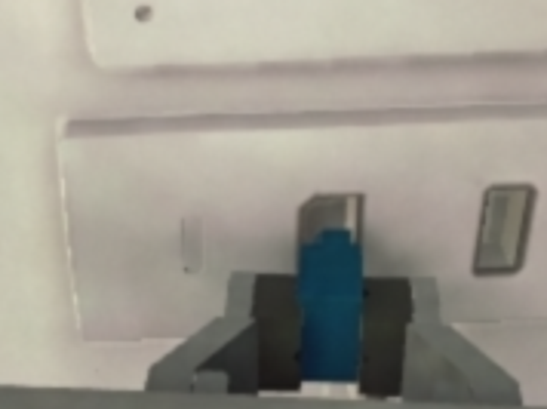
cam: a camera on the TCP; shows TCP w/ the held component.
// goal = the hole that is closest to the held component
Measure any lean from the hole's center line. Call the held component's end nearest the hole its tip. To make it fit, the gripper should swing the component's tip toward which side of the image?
Left
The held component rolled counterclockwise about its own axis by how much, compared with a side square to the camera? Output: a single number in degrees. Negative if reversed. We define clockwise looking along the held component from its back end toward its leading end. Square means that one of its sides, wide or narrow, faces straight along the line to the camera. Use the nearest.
1.5
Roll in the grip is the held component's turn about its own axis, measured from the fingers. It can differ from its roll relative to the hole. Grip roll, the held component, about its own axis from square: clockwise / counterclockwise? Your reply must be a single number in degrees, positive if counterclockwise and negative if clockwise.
1.6
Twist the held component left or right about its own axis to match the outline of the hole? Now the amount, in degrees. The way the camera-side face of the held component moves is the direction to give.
Right, 2.6 degrees
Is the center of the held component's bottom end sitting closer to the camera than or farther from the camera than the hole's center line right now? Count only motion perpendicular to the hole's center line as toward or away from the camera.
Farther
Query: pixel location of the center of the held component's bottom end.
[332, 262]
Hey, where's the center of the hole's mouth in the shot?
[328, 239]
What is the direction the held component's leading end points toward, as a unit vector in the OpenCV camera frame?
[0.10, -0.59, 0.80]
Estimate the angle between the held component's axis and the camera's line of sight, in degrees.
34.7 degrees
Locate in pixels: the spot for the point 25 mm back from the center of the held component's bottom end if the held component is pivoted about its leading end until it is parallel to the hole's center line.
[352, 336]
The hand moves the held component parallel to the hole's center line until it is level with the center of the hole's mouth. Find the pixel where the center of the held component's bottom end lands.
[329, 253]
